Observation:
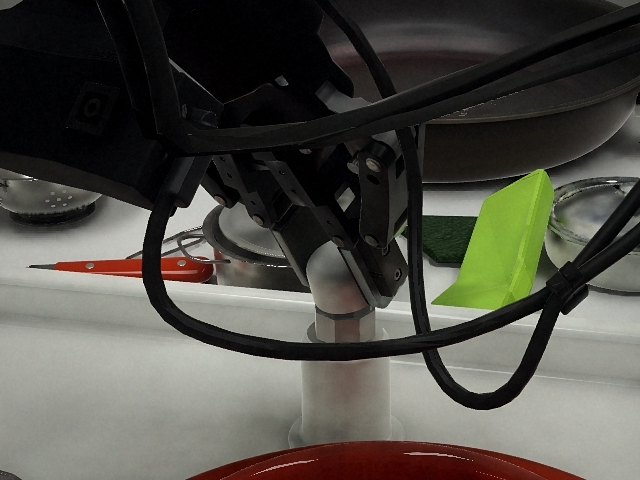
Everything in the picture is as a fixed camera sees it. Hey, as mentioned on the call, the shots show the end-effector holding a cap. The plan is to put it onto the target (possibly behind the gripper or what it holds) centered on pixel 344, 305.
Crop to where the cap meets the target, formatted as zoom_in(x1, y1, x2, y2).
zoom_in(280, 210, 420, 350)
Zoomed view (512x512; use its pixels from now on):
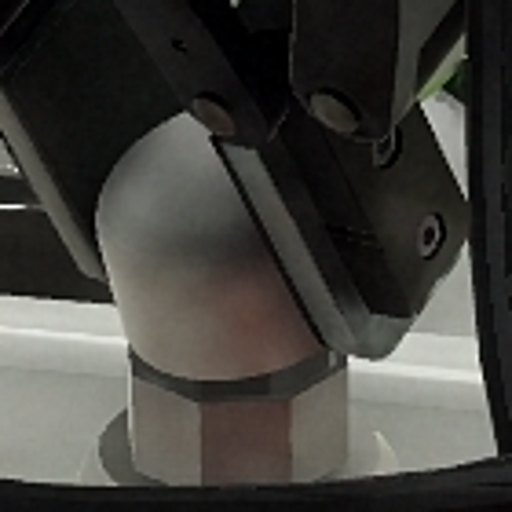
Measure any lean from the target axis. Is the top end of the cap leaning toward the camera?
Yes
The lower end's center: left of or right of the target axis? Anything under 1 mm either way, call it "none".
Right
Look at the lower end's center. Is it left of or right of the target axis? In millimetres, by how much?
Right, 2 mm
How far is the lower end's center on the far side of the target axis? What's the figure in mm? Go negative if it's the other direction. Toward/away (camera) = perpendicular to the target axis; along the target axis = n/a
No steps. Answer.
-2
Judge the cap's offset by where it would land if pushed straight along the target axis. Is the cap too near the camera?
Yes
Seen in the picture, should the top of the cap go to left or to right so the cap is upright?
right
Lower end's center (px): [257, 282]
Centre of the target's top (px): [236, 348]
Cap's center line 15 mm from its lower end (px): [218, 182]
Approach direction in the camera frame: [0.02, 0.90, 0.44]
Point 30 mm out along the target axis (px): [233, 111]
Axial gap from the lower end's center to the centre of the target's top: 10 mm
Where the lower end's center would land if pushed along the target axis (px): [258, 357]
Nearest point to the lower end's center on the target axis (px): [235, 273]
